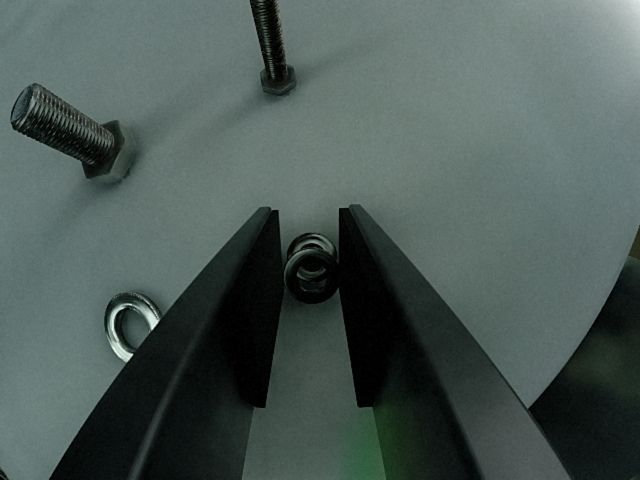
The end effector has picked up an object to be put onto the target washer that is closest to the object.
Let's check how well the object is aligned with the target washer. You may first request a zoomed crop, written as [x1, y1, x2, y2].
[250, 210, 390, 350]
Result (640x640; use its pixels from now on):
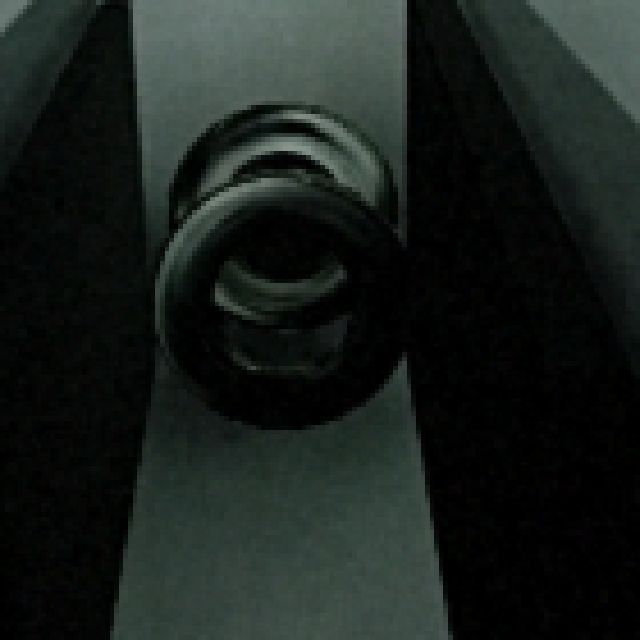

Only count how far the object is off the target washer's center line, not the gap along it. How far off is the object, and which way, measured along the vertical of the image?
6 mm toward the bottom

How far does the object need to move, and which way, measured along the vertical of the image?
6 mm toward the top

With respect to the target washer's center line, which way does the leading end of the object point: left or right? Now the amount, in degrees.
Can't tell exactly from this view: somewhere between 19° left and 27° right. A closer look or another angle would help.

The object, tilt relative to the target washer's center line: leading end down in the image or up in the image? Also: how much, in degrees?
Hard to tell from this view: probably between 34° up and 12° down. I'd look again from closer, or from another side.

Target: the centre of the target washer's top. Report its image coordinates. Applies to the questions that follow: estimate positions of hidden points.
(284, 217)

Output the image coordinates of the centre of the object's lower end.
(282, 299)

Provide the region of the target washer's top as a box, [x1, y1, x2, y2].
[168, 101, 400, 332]

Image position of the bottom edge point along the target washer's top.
(284, 333)

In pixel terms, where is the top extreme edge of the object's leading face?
(282, 169)

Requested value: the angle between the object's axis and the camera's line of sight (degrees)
12

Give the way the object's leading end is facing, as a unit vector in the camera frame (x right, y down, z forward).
[-0.02, -0.09, 1.00]

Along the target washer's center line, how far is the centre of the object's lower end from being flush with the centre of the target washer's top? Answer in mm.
Unclear from nearly end-on: roughly 5 to 17 mm. A look from the side would settle it.

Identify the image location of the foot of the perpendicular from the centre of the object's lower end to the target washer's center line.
(283, 216)

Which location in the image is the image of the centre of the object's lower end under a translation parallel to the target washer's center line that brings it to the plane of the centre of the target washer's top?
(283, 290)
